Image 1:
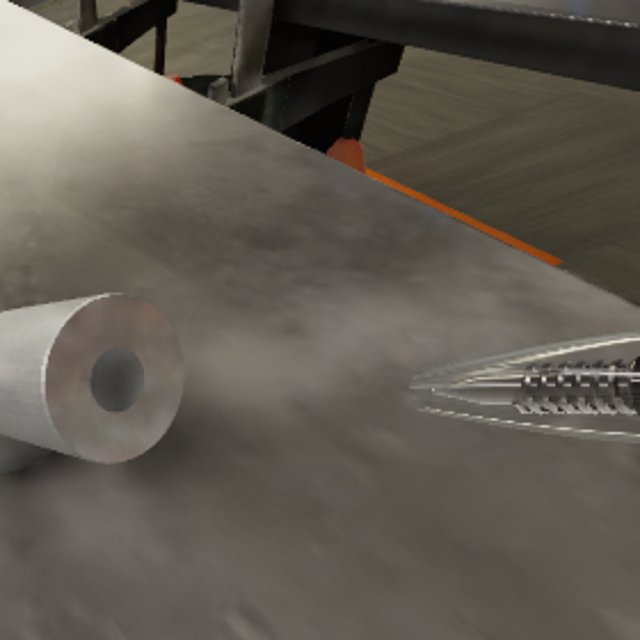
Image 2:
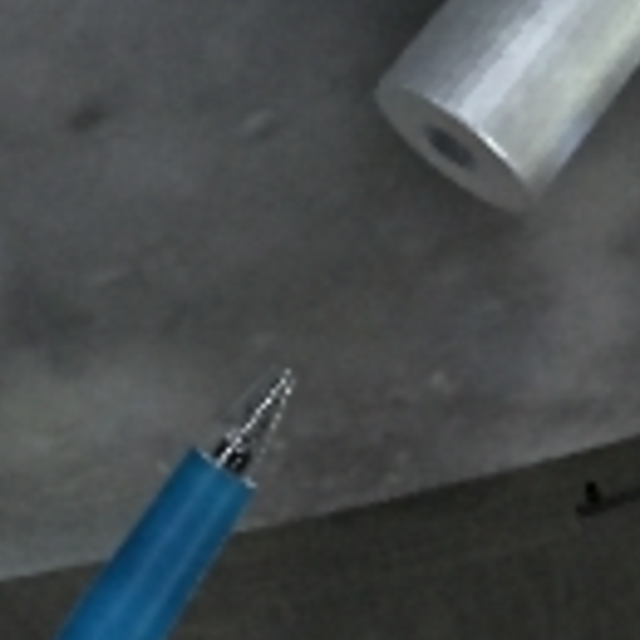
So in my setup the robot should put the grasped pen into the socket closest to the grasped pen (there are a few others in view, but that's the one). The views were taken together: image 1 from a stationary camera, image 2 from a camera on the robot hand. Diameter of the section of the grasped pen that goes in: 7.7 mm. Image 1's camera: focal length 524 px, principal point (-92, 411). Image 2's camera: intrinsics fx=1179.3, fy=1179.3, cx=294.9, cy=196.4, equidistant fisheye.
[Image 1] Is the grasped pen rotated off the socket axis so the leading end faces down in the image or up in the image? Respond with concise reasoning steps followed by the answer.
Leading end at (421, 390)
10 mm back along its center line: (607, 386)
If it were straight, that would be at (602, 399)
The difference has a component of 13.7 px up in the image
At about 14.84 px/mm, that's 13.7 / 14.84 = 0.9 mm
Its rear end leans asin(0.9 / 10) = 5° that way, so its leading end points down in the image
=> Down
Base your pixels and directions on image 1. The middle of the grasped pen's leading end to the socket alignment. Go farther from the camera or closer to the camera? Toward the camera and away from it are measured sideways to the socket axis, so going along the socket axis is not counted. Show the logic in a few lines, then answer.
Image 1: leading end at (421, 390), socket at (117, 380)
Image 2: leading end at (287, 370), socket at (451, 148)
Let g be the gap along the axis, d the offset away from image 1's camera, and s the offset downward in image 1
s ≈ -0.8 mm
In image 1 it looks 24.3 mm out along the axis: 0.64 g + 0.77 d + 0.01 s = 24.3
In image 2 it looks 34.4 mm out along the axis: 0.96 g + 0.25 d + 0.1 s = 34.4
Solving: g = 35.3 mm, d = 2.2 mm
=> Closer
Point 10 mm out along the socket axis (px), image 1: (170, 383)
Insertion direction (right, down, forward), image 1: [-0.31, -0.10, 0.95]
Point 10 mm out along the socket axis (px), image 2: (403, 208)
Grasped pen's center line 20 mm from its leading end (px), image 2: (201, 502)
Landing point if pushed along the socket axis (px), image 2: (458, 159)
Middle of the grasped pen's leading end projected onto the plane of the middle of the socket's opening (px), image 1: (131, 375)
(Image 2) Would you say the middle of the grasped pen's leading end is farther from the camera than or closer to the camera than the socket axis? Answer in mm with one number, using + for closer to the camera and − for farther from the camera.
-1.9
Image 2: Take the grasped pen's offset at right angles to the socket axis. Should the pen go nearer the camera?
Yes
